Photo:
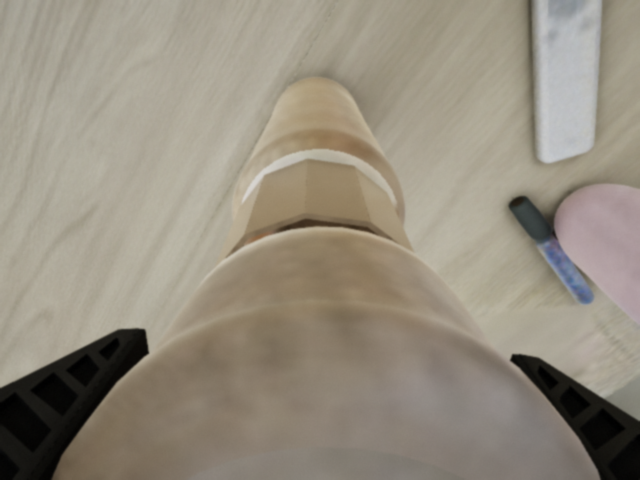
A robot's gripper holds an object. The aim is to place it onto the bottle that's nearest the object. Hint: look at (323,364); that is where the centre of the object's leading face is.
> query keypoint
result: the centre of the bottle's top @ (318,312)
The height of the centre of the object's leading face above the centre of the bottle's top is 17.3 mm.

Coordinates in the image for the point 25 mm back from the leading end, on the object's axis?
(324,463)

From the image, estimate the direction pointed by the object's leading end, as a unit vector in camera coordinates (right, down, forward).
[0.00, -0.30, 0.95]

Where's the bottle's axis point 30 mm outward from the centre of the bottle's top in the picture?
(319,416)

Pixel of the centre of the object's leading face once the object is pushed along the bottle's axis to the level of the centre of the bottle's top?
(321,312)

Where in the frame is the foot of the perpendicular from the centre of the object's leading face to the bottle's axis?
(319,364)

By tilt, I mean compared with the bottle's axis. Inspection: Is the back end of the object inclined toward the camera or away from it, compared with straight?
The back end is inclined 12° toward the camera.

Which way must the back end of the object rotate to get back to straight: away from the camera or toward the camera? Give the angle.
Away from the camera, 12°

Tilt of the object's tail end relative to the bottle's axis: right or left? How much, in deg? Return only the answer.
Left, 1°

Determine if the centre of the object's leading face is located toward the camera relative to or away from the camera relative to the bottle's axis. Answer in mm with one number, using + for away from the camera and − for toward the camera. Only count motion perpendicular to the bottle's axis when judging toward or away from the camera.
+0.1

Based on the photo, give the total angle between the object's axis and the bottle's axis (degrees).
12°
